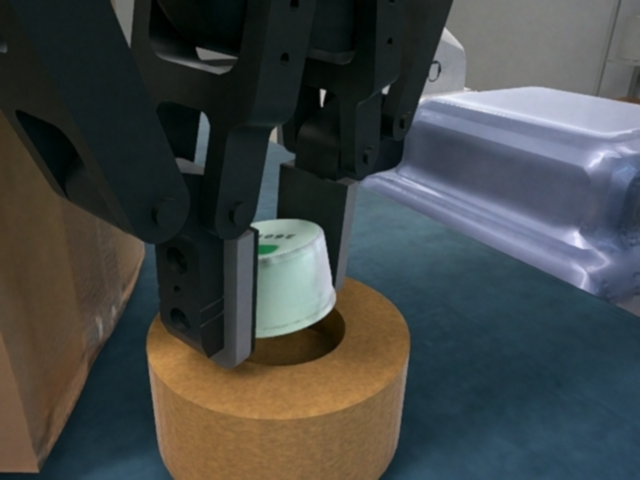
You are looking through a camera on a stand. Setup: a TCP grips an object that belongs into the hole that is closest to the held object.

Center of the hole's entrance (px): (280, 325)
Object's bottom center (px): (275, 306)
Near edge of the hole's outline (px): (280, 366)
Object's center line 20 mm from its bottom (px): (262, 238)
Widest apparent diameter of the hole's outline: 131 px
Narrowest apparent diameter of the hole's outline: 74 px
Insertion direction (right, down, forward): [-0.03, 0.91, 0.42]
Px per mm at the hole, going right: 3.6
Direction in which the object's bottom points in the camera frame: [0.14, 0.93, 0.33]
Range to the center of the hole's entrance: 15.5 cm
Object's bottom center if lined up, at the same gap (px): (280, 303)
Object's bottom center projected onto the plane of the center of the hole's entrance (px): (275, 328)
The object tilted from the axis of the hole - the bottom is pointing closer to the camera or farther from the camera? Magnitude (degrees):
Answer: Closer, 6 degrees
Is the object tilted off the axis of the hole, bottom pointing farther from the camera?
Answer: No
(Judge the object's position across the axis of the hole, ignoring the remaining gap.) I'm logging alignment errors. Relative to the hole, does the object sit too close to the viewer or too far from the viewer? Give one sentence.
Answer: It sits too close to the viewer.
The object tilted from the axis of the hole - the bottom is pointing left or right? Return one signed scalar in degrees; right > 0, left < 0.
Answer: 9
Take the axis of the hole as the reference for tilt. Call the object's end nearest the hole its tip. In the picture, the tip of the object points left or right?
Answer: right
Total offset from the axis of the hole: 2.2 mm
